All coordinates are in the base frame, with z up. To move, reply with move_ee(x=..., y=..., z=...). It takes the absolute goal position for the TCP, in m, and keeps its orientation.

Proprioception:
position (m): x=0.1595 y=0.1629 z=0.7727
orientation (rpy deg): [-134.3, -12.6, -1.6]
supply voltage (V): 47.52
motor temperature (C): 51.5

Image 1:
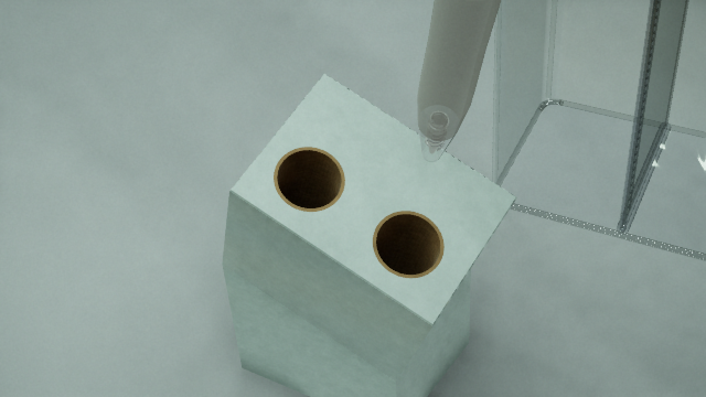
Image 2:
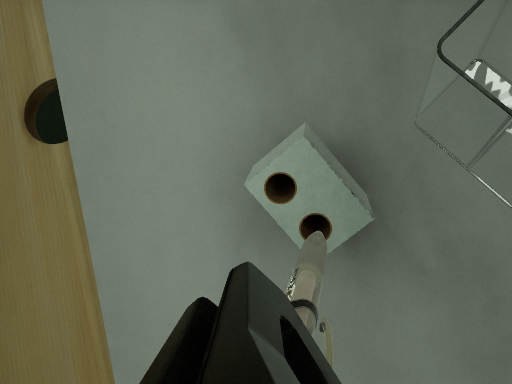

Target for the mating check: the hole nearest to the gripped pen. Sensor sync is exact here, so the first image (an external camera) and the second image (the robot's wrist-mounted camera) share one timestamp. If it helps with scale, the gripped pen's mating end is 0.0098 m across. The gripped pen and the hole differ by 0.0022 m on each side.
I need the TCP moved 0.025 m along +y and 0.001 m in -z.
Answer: move_ee(x=0.1595, y=0.1879, z=0.7717)
